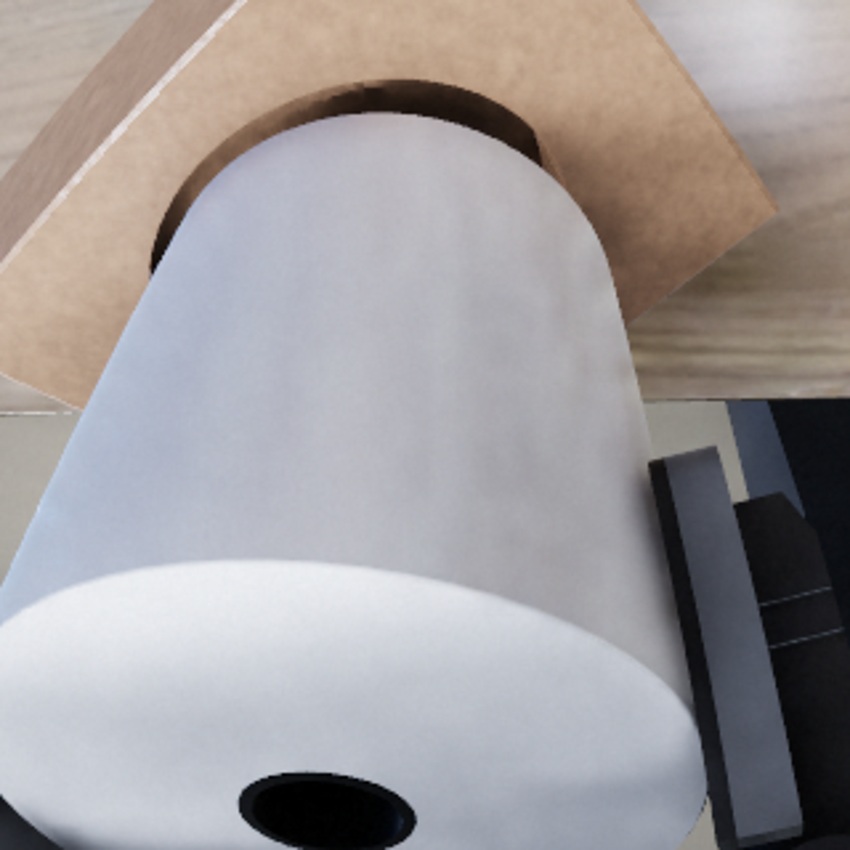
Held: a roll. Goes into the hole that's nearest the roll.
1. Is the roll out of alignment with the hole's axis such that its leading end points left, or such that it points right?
right
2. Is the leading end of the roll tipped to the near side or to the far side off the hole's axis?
far side
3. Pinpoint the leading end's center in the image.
(386, 327)
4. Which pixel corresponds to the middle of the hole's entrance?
(367, 269)
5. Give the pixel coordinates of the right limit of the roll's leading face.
(612, 279)
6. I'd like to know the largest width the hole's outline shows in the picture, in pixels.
431 px
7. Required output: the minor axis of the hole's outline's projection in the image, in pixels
319 px
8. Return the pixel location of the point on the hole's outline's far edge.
(413, 398)
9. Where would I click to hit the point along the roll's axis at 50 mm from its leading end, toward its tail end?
(356, 572)
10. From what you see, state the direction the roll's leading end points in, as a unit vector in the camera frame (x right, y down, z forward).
[0.07, -0.62, 0.78]
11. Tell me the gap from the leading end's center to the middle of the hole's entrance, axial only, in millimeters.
13.5 mm
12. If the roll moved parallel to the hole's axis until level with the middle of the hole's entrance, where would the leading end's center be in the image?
(366, 270)
